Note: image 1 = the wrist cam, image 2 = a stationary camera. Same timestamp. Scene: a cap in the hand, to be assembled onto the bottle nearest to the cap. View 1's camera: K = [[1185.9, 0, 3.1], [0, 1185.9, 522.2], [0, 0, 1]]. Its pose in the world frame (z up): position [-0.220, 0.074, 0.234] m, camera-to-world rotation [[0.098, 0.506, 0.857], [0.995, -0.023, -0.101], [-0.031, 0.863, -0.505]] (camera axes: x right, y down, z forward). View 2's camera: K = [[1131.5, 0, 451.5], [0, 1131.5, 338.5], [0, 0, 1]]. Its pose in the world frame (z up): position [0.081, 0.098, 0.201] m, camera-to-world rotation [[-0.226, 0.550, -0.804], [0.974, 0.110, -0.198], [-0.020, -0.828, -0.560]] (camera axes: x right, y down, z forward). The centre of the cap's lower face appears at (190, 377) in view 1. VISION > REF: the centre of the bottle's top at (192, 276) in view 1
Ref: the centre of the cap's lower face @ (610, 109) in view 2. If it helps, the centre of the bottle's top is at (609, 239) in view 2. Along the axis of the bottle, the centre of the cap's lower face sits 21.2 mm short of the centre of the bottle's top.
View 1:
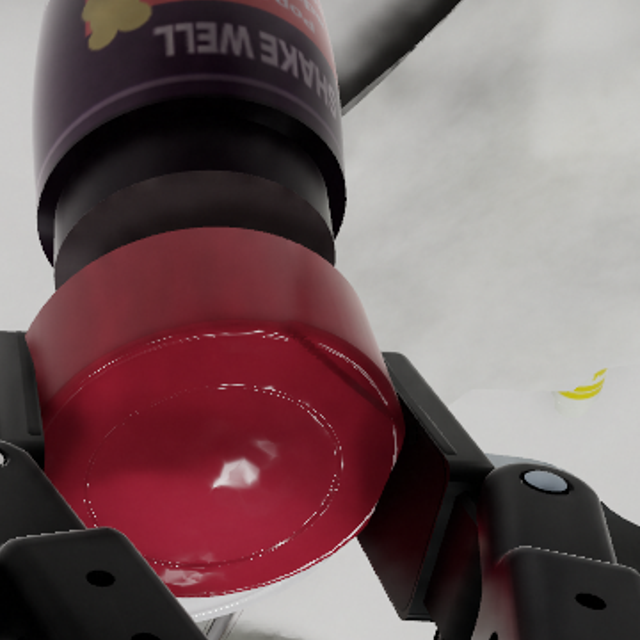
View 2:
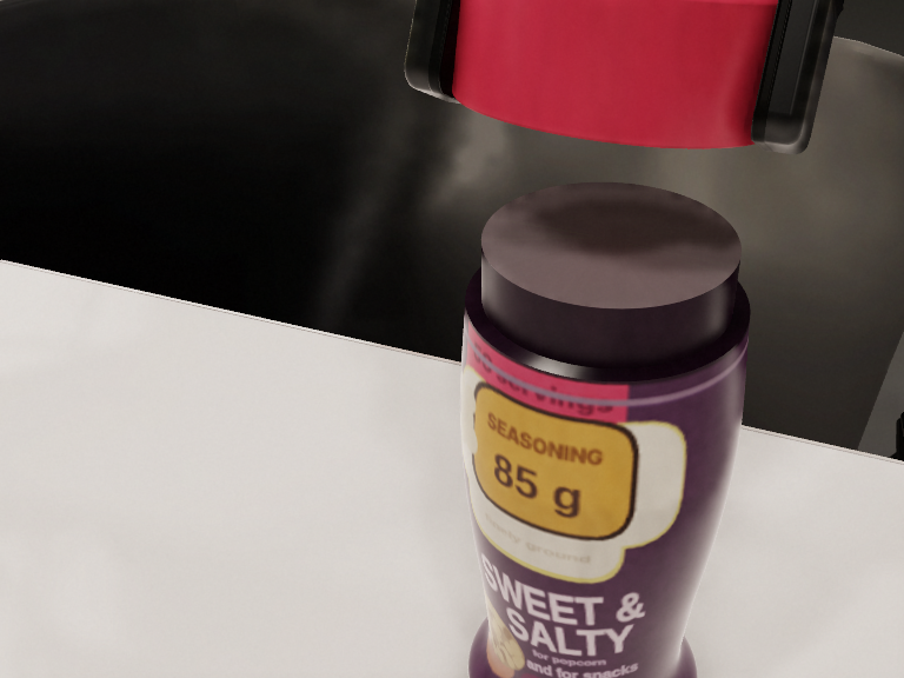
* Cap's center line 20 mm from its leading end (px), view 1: (210, 477)
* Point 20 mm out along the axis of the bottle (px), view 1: (199, 382)
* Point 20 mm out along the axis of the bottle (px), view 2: (617, 124)
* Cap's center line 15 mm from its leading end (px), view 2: (625, 9)
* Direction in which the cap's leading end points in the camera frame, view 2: [-0.10, 0.92, 0.38]
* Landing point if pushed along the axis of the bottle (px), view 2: (603, 230)
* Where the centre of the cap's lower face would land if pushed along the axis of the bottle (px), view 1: (183, 264)

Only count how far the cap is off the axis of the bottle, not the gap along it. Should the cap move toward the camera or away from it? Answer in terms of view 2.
toward

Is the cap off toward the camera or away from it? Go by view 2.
away

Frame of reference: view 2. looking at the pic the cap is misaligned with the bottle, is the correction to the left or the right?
to the right

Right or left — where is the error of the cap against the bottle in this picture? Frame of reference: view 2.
Left

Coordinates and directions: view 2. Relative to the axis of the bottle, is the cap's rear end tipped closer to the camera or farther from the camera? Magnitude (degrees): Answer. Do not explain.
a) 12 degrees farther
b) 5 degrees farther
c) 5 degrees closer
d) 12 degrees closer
a

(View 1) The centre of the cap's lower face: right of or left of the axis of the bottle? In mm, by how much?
Left, 1.2 mm
